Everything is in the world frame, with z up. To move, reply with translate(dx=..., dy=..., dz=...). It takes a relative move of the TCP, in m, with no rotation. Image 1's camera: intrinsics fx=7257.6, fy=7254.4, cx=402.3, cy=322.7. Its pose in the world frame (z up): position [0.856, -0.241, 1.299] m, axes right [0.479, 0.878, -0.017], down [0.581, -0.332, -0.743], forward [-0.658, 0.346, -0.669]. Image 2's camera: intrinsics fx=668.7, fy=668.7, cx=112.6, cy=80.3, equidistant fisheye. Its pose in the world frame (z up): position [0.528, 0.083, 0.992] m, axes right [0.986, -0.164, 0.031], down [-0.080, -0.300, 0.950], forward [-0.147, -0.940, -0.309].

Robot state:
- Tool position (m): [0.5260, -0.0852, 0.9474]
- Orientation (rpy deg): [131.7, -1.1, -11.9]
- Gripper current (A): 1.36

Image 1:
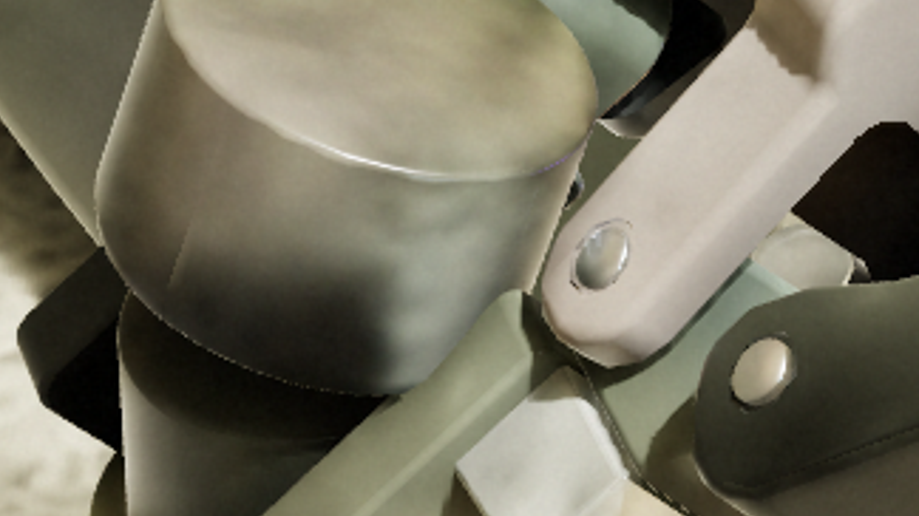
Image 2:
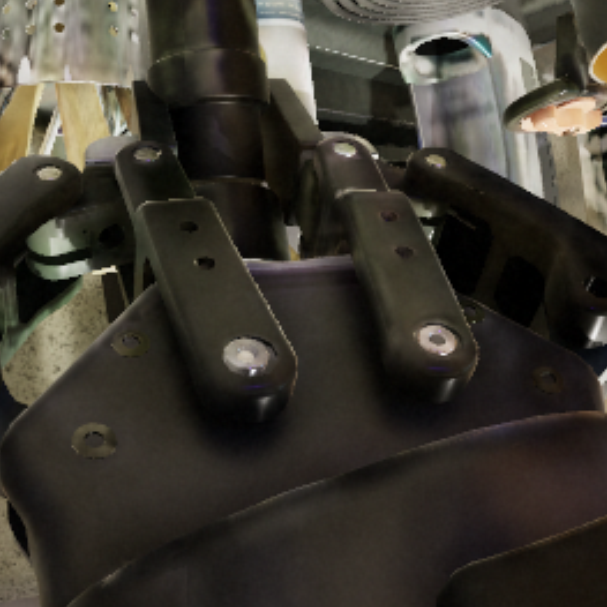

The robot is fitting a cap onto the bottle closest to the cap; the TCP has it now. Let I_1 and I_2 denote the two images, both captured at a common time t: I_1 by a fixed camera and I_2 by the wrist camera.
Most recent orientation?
[131.7, -1.1, -11.9]
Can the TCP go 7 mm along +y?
translate(dx=0.0000, dy=0.0070, dz=0.0000)
